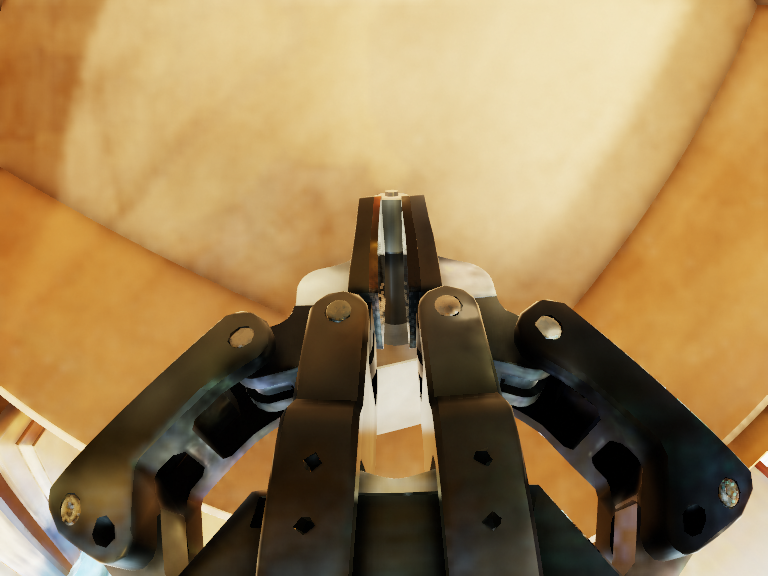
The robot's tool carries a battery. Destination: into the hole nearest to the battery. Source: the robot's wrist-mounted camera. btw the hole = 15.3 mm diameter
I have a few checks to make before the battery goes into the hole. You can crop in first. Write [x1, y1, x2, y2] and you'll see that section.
[320, 210, 480, 370]
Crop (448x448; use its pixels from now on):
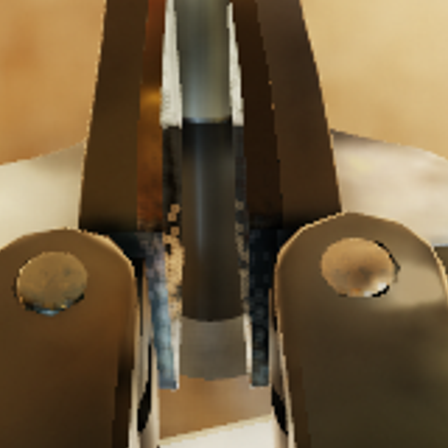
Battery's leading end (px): [212, 303]
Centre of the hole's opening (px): [217, 341]
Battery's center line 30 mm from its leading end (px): [205, 72]
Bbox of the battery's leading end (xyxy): [169, 281, 255, 327]
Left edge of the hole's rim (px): [153, 343]
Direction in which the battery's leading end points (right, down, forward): [0.04, 0.87, 0.48]
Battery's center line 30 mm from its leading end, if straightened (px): [202, 73]
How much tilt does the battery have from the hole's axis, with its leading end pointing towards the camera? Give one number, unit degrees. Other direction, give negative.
0
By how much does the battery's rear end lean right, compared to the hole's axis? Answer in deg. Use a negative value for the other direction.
1
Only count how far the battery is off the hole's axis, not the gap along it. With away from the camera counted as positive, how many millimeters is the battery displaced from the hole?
3 mm
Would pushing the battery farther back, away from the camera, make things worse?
Yes
